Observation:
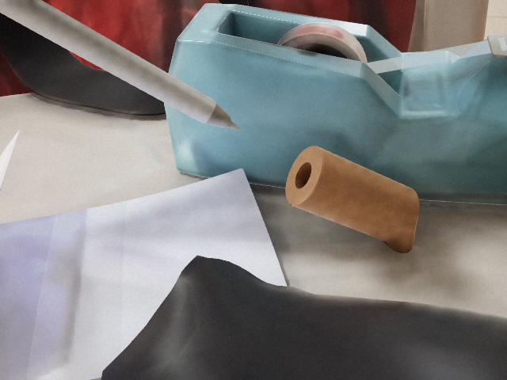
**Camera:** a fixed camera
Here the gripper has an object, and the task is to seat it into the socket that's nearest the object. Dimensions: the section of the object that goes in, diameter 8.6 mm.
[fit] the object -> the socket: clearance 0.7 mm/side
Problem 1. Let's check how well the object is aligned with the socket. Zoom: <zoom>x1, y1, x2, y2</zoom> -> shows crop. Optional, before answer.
<zoom>130, 0, 380, 250</zoom>
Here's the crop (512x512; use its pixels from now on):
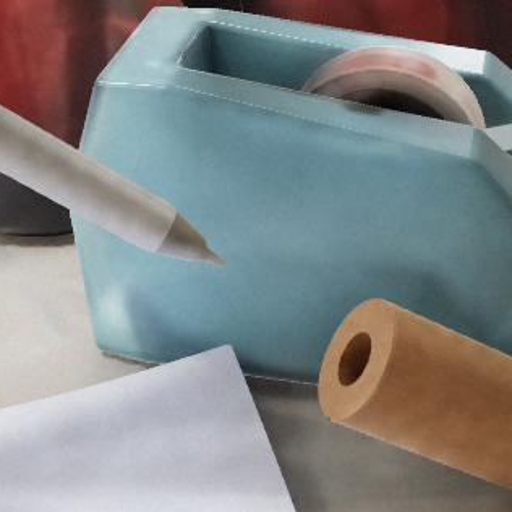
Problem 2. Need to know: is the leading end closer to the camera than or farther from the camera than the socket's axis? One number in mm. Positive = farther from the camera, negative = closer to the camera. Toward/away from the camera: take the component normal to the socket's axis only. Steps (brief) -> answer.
Leading end at (224, 264), socket at (354, 359)
Gap along the axis ≈ 30.8 mm
Pushed straight in, it lands at (381, 332)
Its miss has a component of 13.9 px closer to the camera
Scale that way ≈ 2.75 px/mm
Offset = 13.9 / 2.75 = 5.1 mm
So: -5.1
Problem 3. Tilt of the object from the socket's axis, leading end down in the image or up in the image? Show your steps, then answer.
Leading end at (224, 264)
30 mm back along its center line: (56, 169)
If it were straight, that would be at (50, 189)
The difference has a component of 21.2 px up in the image
At about 6.67 px/mm, that's 21.2 / 6.67 = 3.2 mm
Its rear end leans asin(3.2 / 30) = 6° that way, so its leading end points down in the image
So: down
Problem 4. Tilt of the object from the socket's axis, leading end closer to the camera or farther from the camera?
closer
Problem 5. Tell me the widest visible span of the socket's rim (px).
58
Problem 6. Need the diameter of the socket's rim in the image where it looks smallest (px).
27
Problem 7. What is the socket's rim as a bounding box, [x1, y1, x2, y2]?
[337, 331, 371, 386]
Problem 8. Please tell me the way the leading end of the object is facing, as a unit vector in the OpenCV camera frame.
[0.85, 0.45, 0.28]
